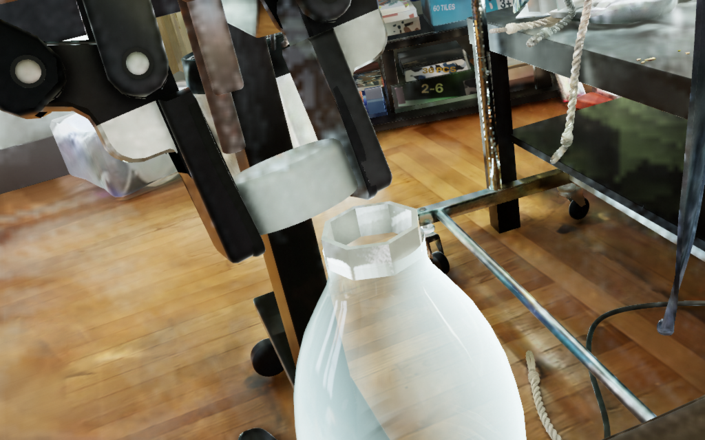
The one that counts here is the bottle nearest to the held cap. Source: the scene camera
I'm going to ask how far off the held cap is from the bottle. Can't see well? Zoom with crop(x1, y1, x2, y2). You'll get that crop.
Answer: crop(90, 10, 450, 370)
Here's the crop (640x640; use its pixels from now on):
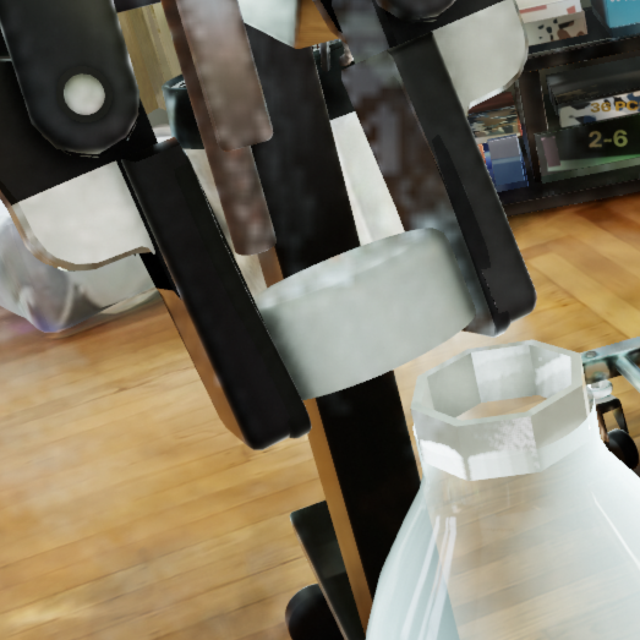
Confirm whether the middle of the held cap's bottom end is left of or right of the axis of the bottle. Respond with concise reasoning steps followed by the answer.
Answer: Bottom at (371, 353), bottle at (496, 379)
Gap along the axis ≈ 8.8 mm
Pushed straight on, it lands at (386, 412)
Its miss has a component of 114.7 px left
Scale that way ≈ 7.47 px/mm
Offset = 114.7 / 7.47 = 15.4 mm
=> left
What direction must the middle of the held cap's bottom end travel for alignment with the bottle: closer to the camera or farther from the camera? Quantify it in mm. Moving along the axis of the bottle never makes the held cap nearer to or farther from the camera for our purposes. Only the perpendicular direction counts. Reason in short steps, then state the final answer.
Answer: Bottom at (371, 353), bottle at (496, 379)
Gap along the axis ≈ 8.8 mm
Pushed straight on, it lands at (386, 412)
Its miss has a component of 6.7 px closer to the camera
Scale that way ≈ 3.3 px/mm
Offset = 6.7 / 3.3 = 2.0 mm
=> farther, 2.0 mm
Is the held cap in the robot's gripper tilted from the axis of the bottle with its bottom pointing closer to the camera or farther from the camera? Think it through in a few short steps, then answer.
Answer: If it were straight, the held cap would be seen about 67° from end-on
It's seen about 79° from end-on
Its rear end leans 79 - 67 = 12° farther from the camera, so its bottom points closer to the camera
=> closer
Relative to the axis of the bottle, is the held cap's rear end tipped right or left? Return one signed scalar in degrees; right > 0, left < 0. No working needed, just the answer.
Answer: -9
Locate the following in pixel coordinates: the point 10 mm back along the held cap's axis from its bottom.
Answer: (341, 282)
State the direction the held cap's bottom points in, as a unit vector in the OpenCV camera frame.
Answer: [0.37, 0.90, 0.24]
